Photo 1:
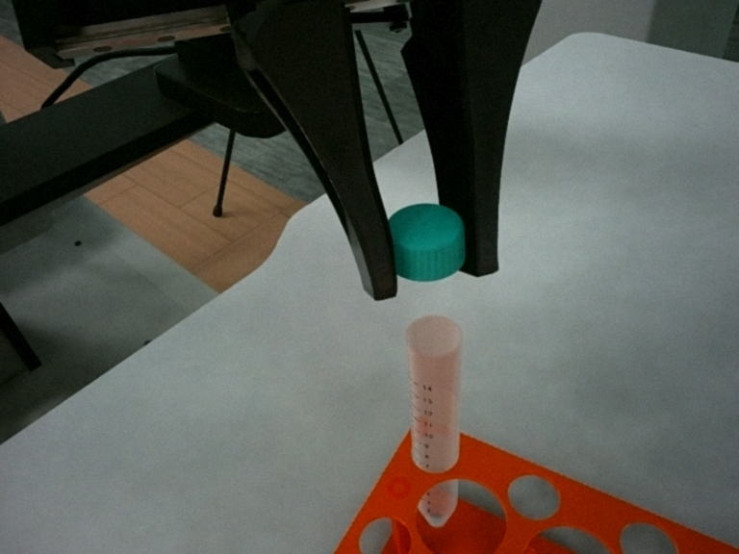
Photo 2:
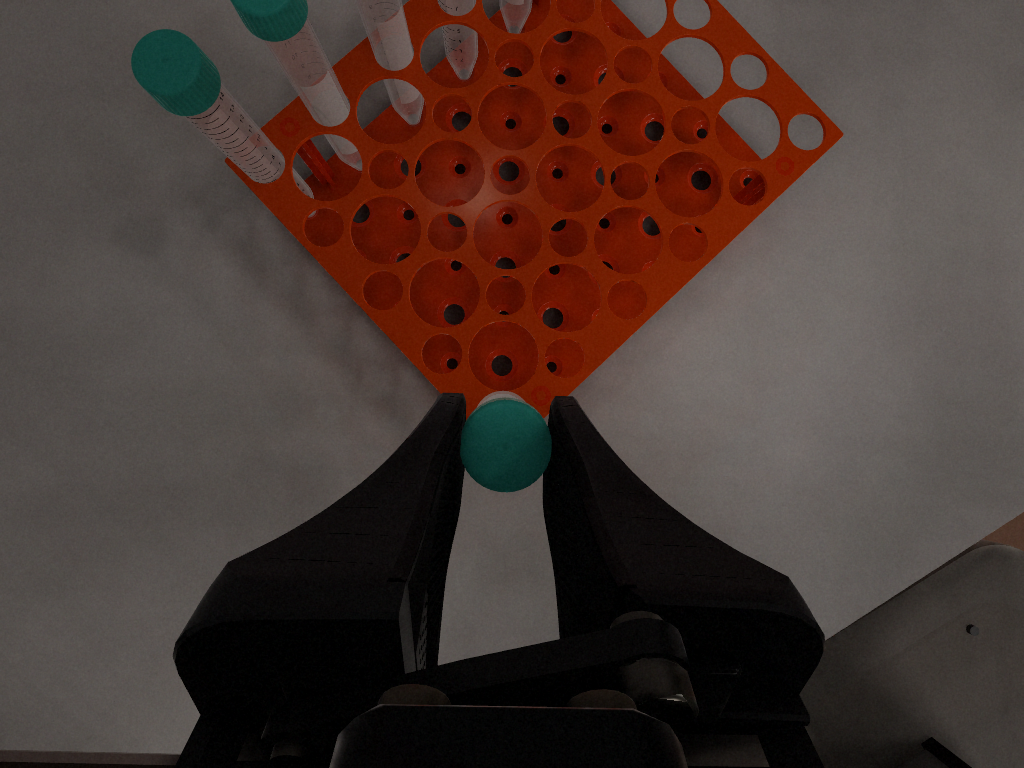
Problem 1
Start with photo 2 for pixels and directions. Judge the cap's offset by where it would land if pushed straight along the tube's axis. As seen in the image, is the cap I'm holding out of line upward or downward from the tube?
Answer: downward
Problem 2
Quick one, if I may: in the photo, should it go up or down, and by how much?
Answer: Up, 4.6 mm
